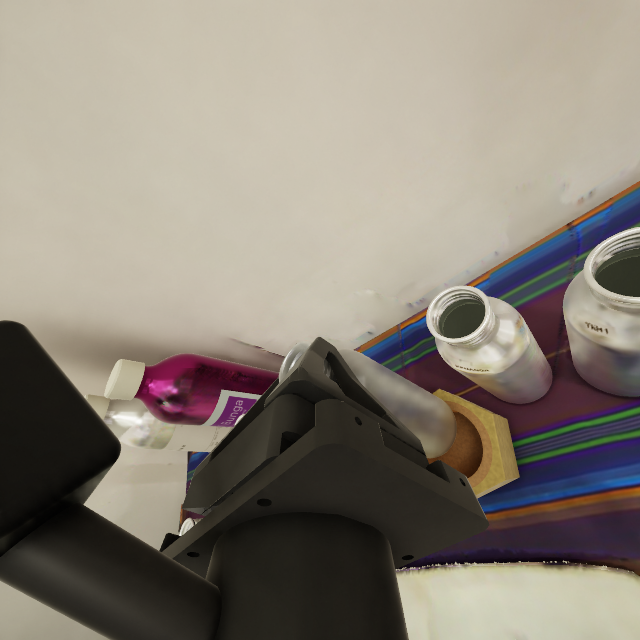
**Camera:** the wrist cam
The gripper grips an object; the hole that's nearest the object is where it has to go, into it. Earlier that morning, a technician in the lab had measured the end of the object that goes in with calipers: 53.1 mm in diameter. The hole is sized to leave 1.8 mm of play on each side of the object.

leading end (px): [427, 425]
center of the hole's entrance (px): [445, 442]
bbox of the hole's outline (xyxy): [414, 408, 482, 481]
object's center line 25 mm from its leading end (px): [412, 419]
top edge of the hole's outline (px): [444, 407]
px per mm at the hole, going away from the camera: 1.2
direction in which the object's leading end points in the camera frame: [0.74, 0.43, 0.52]
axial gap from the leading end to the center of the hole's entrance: 6.5 mm
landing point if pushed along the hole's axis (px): [430, 426]
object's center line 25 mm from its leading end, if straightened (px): [414, 423]

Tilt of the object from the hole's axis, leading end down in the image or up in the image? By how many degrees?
8 degrees down

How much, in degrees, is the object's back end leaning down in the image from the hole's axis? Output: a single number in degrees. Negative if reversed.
-8

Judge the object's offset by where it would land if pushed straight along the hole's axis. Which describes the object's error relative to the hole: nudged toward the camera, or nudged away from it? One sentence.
It's nudged away from the camera.

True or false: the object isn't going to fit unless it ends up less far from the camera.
True

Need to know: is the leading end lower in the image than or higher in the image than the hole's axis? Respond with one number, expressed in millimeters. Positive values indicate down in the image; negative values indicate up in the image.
-11.9

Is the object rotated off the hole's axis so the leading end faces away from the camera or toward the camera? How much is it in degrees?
5 degrees toward

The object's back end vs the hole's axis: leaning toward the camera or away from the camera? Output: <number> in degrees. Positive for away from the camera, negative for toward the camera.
5
